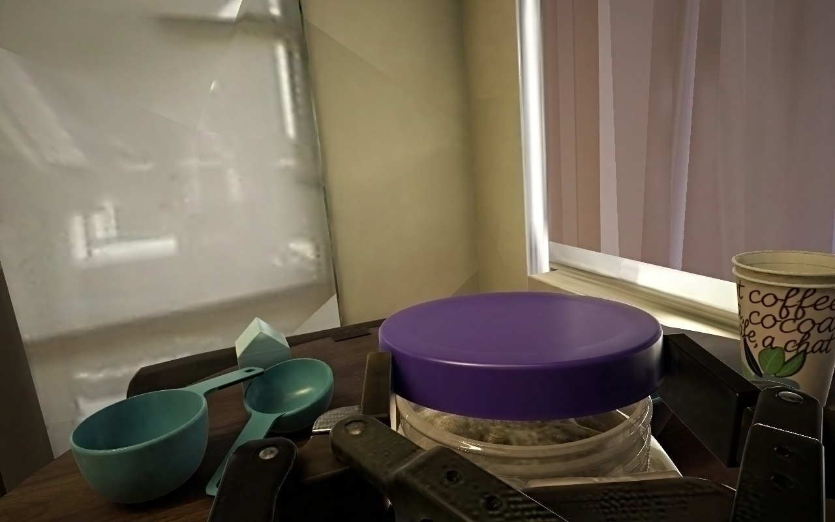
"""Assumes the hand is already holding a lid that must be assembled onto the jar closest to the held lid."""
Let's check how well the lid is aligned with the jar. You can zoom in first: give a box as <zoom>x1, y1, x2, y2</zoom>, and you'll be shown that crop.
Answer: <zoom>330, 82, 770, 522</zoom>
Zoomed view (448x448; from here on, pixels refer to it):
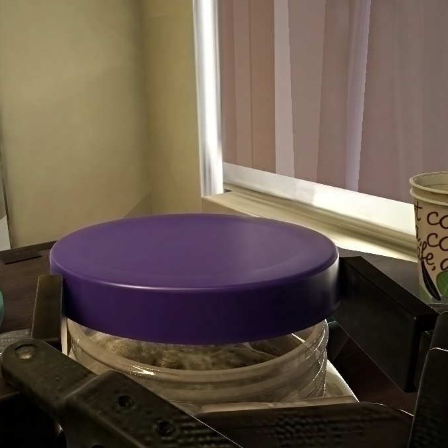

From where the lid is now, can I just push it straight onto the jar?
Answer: Not yet. Tilt the lid's top 4° toward the camera, pivoting on its bottom. Shift the lid 0.001 m away from the camera. Then push it straight on.

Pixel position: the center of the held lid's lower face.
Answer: [188, 282]

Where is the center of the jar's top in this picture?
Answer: [192, 301]

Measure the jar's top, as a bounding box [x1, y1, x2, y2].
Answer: [70, 257, 325, 372]

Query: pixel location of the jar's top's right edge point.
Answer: [323, 302]

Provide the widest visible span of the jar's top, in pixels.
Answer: 255 px

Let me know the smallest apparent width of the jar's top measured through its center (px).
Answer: 115 px

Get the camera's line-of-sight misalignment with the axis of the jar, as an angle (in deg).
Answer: 65°

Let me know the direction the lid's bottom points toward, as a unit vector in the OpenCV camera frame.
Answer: [0.06, 0.99, 0.14]

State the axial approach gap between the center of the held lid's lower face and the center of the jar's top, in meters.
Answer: 0.008 m

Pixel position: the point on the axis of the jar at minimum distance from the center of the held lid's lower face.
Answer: [191, 280]

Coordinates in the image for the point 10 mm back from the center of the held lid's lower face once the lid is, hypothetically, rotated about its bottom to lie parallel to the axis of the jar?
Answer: [186, 254]

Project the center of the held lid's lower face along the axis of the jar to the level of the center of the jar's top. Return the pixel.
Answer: [188, 303]
